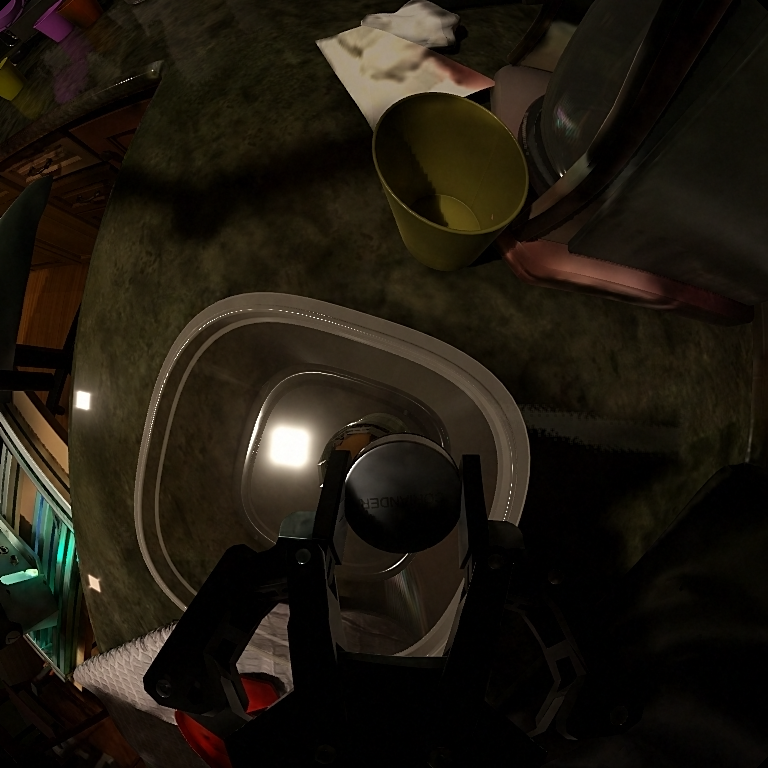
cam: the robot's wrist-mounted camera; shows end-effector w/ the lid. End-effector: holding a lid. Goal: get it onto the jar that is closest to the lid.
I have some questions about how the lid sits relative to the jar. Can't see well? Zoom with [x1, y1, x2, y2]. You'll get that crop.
[210, 290, 530, 610]
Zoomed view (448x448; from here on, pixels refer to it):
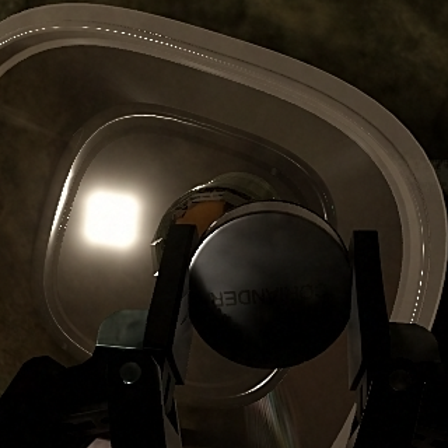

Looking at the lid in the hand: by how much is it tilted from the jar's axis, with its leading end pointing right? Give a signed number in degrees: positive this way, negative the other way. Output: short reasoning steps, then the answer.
Leading end at [270, 277]
10 mm back along its center line: [269, 289]
If it were straight, that would be at [269, 287]
The difference has a component of 0.1 px left
At about 3.88 px/mm, that's 0.1 / 3.88 = 0.0 mm
Its back end leans asin(0.0 / 10) = 0° that way
Final answer: 0

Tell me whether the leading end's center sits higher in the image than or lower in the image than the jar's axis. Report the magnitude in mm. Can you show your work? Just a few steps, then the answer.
Leading end at [270, 277], jar at [212, 257]
Gap along the axis ≈ 8.1 mm
Pushed straight on, it lands at [271, 270]
Its miss has a component of 12.1 px down in the image
Scale that way ≈ 3.3 px/mm
Offset = 12.1 / 3.3 = 3.7 mm
Final answer: 3.7 mm lower

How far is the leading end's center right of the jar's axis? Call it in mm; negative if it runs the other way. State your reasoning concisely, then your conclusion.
Leading end at [270, 277], jar at [212, 257]
Gap along the axis ≈ 8.1 mm
Pushed straight on, it lands at [271, 270]
Its miss has a component of 59.4 px right
Scale that way ≈ 3.41 px/mm
Offset = 59.4 / 3.41 = 17.4 mm
Final answer: 17.4

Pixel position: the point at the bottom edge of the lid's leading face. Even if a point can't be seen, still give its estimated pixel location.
[269, 349]

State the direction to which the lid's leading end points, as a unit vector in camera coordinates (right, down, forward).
[0.09, -0.03, 1.00]
